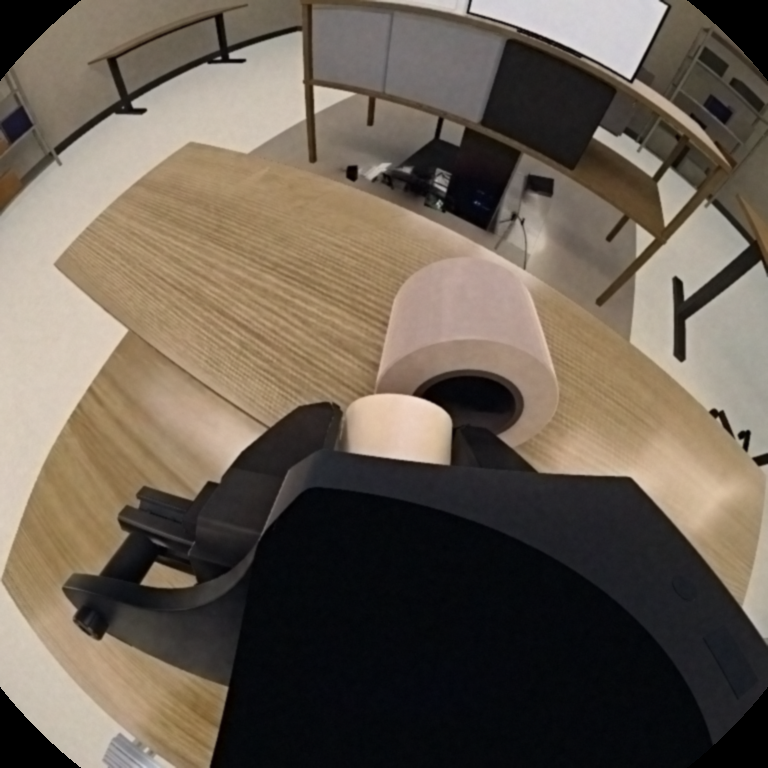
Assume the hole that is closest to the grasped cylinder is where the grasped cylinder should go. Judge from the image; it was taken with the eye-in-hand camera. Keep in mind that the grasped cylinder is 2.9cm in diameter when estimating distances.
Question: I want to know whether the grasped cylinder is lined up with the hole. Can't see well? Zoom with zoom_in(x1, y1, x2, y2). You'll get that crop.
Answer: zoom_in(250, 70, 690, 510)
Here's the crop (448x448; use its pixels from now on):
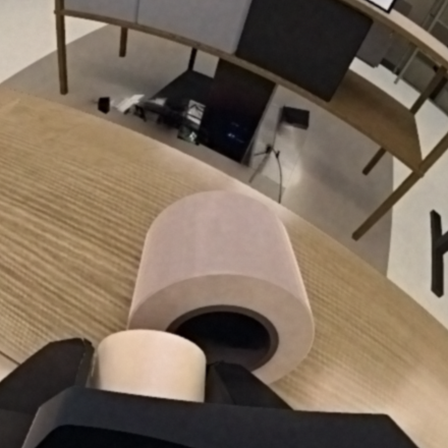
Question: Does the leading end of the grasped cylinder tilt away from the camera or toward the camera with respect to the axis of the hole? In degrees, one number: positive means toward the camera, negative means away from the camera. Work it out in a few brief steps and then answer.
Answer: If it were straight, the grasped cylinder would be seen about 55° from end-on
It's seen about 64° from end-on
Its tail end leans 64 - 55 = 9° away from the camera, so its leading end points toward the camera
Answer: +9
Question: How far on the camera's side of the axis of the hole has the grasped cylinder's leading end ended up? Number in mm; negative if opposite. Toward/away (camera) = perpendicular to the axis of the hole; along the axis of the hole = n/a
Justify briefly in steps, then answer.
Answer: Leading end at (151,356), hole at (220,346)
Gap along the axis ≈ 10.0 mm
Pushed straight in, it lands at (155,328)
Its miss has a component of 14.4 px toward the camera
Scale that way ≈ 2.17 px/mm
Offset = 14.4 / 2.17 = 6.6 mm
Answer: +6.6
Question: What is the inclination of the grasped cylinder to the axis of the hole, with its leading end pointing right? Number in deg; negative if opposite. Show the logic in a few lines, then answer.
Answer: Leading end at (151,356)
10 mm back along its center line: (147,391)
If it were straight, that would be at (147,388)
The difference has a component of 0.2 px left
At about 3.93 px/mm, that's 0.2 / 3.93 = 0.1 mm
Its tail end leans asin(0.1 / 10) = 1° that way, so its leading end points right
Answer: +1
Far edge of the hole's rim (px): (215,373)
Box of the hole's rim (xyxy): [170, 311, 270, 373]
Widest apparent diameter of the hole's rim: 100 px
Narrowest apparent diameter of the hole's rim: 62 px
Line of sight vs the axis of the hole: 52 deg
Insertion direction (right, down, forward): [0.14, -0.74, 0.66]
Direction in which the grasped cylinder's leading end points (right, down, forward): [0.13, -0.84, 0.53]
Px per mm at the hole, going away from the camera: 2.1
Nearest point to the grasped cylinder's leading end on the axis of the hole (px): (221,374)
